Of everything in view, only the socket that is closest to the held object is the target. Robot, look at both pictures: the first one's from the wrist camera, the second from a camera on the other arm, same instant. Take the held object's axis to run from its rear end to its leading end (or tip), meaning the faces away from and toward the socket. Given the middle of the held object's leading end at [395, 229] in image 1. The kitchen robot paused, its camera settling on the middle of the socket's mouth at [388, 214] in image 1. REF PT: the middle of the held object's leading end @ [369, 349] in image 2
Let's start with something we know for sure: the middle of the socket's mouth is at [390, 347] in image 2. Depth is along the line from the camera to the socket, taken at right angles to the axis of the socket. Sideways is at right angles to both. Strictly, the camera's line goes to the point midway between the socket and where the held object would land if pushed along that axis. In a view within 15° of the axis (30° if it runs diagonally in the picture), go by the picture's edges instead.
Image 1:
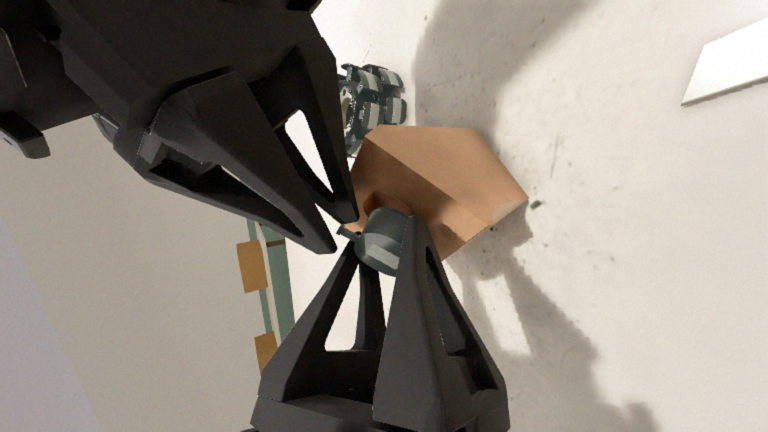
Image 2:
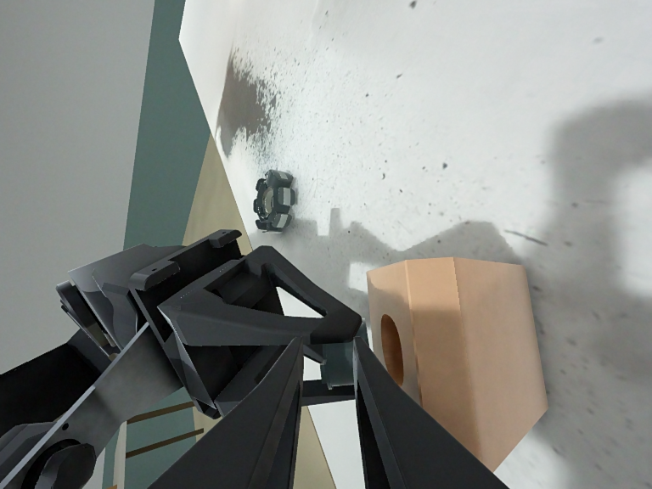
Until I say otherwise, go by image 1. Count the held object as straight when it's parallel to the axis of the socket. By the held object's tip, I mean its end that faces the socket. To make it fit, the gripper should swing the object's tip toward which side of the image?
Right
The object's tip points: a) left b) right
a
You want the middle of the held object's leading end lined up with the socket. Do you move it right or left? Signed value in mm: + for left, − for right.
7.9
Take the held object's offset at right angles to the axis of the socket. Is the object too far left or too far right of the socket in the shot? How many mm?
Right, 7.9 mm
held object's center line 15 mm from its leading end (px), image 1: [387, 249]
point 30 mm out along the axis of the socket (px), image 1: [364, 249]
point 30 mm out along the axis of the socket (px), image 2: [324, 353]
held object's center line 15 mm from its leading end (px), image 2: [338, 352]
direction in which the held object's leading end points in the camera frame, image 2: [0.99, -0.14, -0.09]
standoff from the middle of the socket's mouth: 8.2 mm
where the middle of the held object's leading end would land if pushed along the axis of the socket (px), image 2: [386, 347]
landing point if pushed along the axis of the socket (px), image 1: [400, 220]
